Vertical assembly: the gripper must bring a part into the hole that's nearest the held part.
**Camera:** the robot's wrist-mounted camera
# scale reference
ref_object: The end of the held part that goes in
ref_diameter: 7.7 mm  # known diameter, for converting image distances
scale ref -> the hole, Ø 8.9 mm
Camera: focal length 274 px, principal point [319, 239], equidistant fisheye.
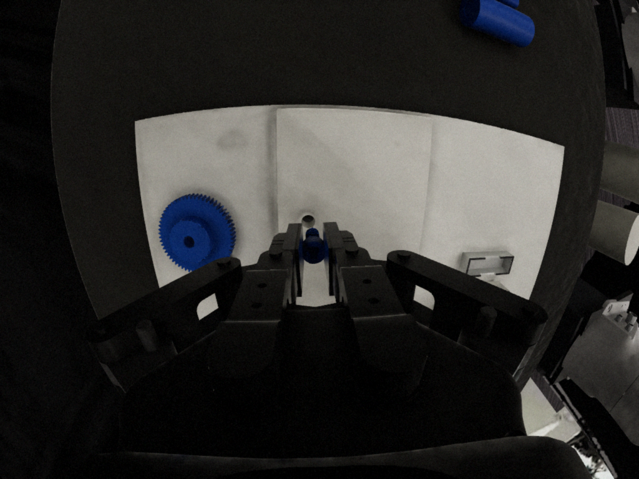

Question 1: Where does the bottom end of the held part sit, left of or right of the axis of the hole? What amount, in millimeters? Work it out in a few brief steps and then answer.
Leading end at [312, 234], hole at [308, 221]
Gap along the axis ≈ 27.5 mm
Pushed straight in, it lands at [310, 220]
Its miss has a component of 2.8 px right
Scale that way ≈ 1.48 px/mm
Offset = 2.8 / 1.48 = 1.9 mm
Final answer: Right, 1.9 mm
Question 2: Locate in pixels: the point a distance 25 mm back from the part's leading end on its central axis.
[313, 251]
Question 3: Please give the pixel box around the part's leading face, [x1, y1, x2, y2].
[305, 227, 319, 240]
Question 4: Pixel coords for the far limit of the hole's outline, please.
[308, 228]
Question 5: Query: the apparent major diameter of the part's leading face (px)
14 px
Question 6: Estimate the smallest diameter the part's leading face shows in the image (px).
13 px
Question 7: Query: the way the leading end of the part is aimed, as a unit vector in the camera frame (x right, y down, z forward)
[-0.05, -0.37, 0.93]
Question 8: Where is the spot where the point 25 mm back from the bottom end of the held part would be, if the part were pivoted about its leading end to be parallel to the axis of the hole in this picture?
[313, 251]
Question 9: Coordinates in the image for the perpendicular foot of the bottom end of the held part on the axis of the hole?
[309, 236]
